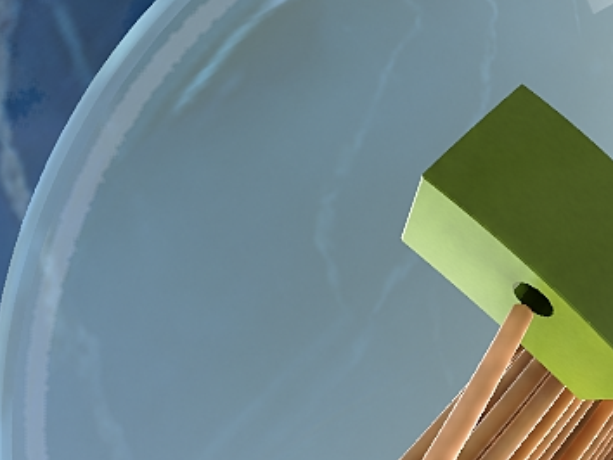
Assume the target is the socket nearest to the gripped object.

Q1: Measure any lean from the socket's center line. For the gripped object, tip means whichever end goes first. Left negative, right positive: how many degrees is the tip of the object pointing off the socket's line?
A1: -8.9°
